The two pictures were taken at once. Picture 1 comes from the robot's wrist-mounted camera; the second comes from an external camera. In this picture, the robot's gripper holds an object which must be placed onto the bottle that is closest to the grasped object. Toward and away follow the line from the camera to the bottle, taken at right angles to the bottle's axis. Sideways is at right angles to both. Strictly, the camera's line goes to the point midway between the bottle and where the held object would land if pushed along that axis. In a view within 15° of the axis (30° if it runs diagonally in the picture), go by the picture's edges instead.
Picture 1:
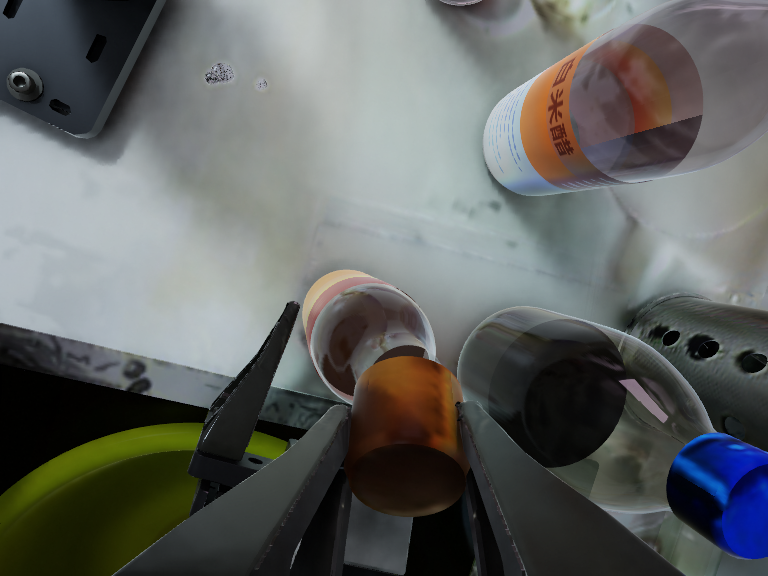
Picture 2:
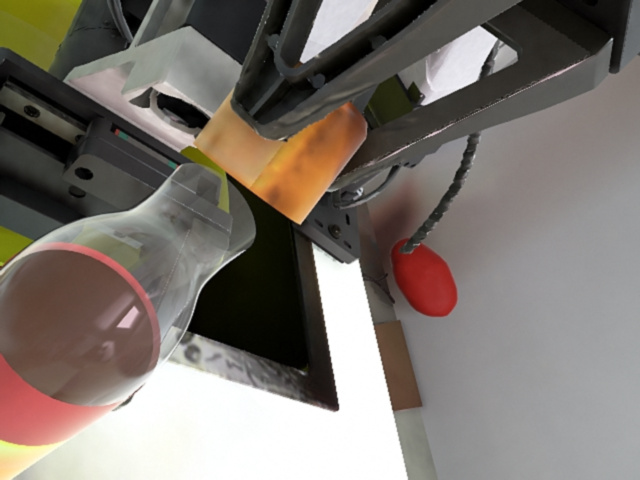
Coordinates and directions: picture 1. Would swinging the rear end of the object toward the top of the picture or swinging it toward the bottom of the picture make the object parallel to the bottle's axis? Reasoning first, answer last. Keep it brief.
Leading end at (407, 397)
20 mm back along its center line: (407, 453)
If it were straight, that would be at (427, 423)
The difference has a component of 33.3 px toward the bottom of the picture
At about 3.73 px/mm, that's 33.3 / 3.73 = 8.9 mm
Its rear end leans asin(8.9 / 20) = 26° that way, so its leading end points toward the top of the picture
=> Up

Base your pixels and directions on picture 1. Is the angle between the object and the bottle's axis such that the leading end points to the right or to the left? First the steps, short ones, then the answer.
Leading end at (407, 397)
20 mm back along its center line: (407, 453)
If it were straight, that would be at (427, 423)
The difference has a component of 17.2 px to the left
At about 3.76 px/mm, that's 17.2 / 3.76 = 4.6 mm
Its rear end leans asin(4.6 / 20) = 13° that way, so its leading end points to the right
=> Right
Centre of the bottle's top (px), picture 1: (406, 385)
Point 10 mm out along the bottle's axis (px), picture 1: (414, 395)
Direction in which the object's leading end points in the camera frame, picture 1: [0.05, -0.54, 0.84]
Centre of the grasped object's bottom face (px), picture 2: (247, 184)
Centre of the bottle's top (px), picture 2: (215, 206)
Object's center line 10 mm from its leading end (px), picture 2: (272, 150)
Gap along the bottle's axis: 9.9 mm
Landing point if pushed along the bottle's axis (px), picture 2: (221, 206)
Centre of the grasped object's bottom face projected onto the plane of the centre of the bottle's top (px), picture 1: (399, 387)

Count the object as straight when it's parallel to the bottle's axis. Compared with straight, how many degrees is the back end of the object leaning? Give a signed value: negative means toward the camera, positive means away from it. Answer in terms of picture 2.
+28°
